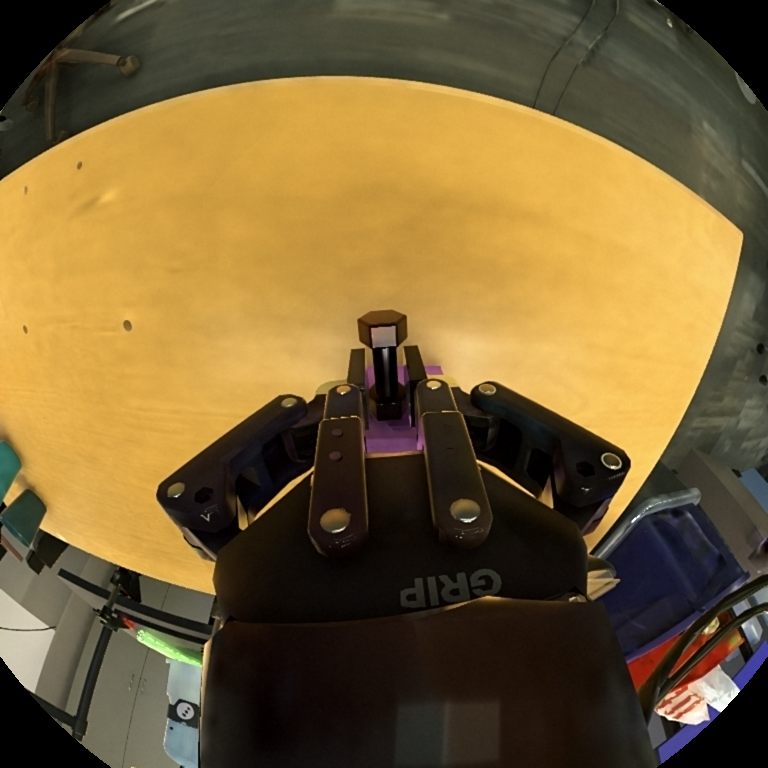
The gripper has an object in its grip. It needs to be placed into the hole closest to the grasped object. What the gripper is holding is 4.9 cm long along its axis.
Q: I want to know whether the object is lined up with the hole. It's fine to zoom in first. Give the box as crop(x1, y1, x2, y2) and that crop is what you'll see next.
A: crop(280, 250, 490, 460)
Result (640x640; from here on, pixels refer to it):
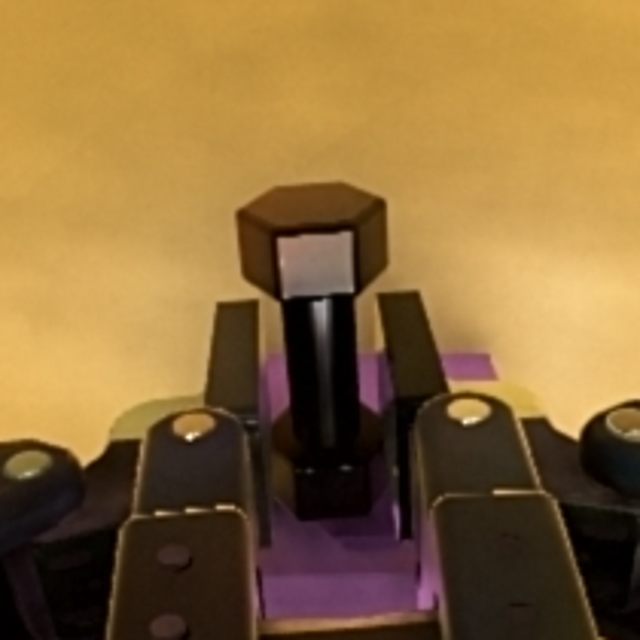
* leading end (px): (331, 489)
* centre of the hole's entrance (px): (384, 503)
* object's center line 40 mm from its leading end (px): (314, 262)
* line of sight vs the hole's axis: 54.9 deg
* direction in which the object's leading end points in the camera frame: [0.06, 0.85, 0.52]
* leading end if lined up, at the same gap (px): (384, 496)
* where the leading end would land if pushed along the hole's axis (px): (330, 496)
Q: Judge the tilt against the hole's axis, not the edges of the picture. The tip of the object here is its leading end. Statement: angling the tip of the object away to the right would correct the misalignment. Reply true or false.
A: false
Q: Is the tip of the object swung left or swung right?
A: It's swung right.
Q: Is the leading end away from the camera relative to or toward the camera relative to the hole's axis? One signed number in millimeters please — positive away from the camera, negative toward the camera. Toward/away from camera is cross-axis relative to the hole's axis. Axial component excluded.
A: +1
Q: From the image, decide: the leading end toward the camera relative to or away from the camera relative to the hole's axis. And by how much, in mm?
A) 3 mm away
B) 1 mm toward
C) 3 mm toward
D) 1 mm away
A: D
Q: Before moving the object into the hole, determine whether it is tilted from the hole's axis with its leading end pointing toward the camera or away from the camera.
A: away
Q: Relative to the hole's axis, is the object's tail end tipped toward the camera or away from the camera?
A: toward
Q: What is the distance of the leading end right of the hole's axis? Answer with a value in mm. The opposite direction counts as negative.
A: -9
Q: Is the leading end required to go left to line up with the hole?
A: no
